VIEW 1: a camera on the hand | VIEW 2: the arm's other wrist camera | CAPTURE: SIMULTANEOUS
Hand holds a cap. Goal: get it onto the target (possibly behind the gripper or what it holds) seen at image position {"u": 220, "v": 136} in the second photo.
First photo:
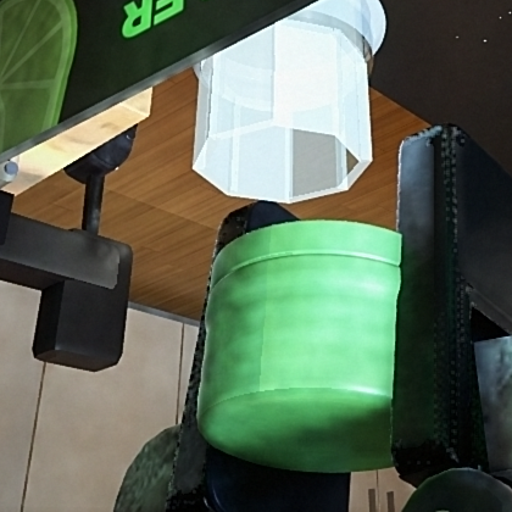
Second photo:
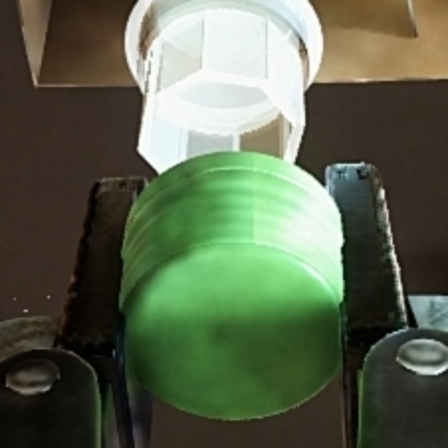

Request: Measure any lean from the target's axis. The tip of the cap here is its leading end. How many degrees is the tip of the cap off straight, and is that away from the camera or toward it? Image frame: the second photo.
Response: 6°, away from the camera
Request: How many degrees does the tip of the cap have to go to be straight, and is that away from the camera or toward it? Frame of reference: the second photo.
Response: 6°, toward the camera
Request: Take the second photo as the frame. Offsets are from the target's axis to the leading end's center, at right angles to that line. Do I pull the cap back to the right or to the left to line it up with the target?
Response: left
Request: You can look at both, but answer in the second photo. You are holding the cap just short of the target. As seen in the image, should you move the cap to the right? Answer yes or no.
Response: No
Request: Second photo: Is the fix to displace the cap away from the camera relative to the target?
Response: No
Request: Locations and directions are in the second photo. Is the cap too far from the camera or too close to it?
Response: Too far from the camera, by 6.2 mm.
